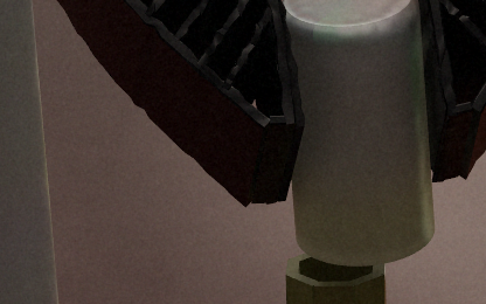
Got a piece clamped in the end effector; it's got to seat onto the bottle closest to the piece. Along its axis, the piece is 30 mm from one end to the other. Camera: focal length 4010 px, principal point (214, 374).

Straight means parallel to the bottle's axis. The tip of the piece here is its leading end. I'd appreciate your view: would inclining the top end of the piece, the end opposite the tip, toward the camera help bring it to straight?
No

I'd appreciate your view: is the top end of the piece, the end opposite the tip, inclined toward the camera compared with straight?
Yes

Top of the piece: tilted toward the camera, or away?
Toward

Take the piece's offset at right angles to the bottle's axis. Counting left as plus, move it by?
3 mm

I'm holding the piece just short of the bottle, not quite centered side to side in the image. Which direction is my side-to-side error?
Rightward.

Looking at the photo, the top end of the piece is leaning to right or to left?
left
